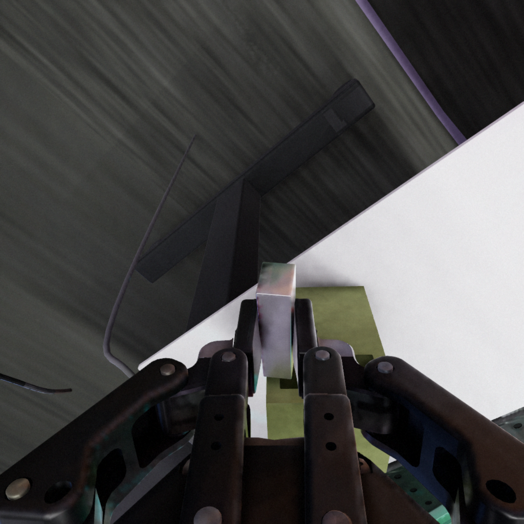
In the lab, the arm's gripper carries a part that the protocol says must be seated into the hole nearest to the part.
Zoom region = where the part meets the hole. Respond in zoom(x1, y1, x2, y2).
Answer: zoom(200, 250, 380, 430)
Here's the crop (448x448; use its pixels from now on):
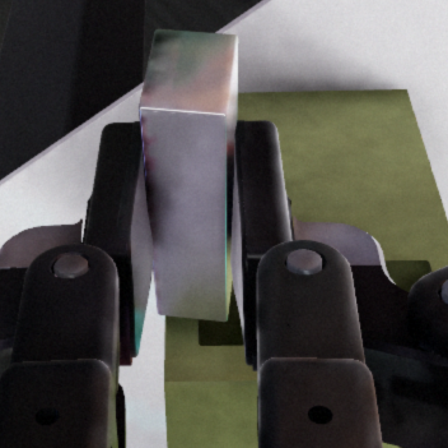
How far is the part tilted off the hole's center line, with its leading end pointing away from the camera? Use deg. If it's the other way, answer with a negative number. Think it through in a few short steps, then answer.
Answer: Leading end at [197, 280]
50 mm back along its center line: [190, 106]
If it were straight, that would be at [192, 58]
The difference has a component of 41.1 px closer to the camera
At about 3.69 px/mm, that's 41.1 / 3.69 = 11.1 mm
Its back end leans asin(11.1 / 50) = 13° that way, so its leading end points farther from the camera
So: 13
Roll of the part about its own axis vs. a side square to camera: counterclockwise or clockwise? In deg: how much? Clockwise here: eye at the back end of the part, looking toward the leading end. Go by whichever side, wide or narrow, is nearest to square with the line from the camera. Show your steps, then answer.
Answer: Across its leading end, its midline runs from [163, 276] to [232, 283]
Square to the camera, that would run from [163, 281] to [232, 278]
So it's rolled about 9° clockwise
So: Clockwise, 9 degrees
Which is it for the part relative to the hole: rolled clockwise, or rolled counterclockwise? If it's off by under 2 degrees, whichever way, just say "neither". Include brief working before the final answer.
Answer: Across its leading end, its midline runs from [163, 276] to [232, 283]
Matched to the hole, that would run from [163, 280] to [232, 279]
So it's rolled about 8° clockwise
So: Clockwise
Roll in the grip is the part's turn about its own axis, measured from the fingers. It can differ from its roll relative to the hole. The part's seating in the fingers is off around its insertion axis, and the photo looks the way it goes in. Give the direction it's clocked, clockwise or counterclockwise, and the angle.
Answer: clockwise, 8°
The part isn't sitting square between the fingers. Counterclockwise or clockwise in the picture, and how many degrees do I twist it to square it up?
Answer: Counterclockwise, 8°
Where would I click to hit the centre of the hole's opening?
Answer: [241, 302]
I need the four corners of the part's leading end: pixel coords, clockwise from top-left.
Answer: [169, 238], [236, 245], [227, 324], [156, 316]
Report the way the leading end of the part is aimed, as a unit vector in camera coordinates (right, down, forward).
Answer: [0.05, 0.70, 0.71]
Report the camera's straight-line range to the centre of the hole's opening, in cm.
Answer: 20.7 cm
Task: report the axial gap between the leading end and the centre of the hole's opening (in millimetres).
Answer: 5.2 mm
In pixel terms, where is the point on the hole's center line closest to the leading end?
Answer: [241, 282]
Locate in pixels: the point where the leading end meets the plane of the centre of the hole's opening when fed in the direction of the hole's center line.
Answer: [198, 299]
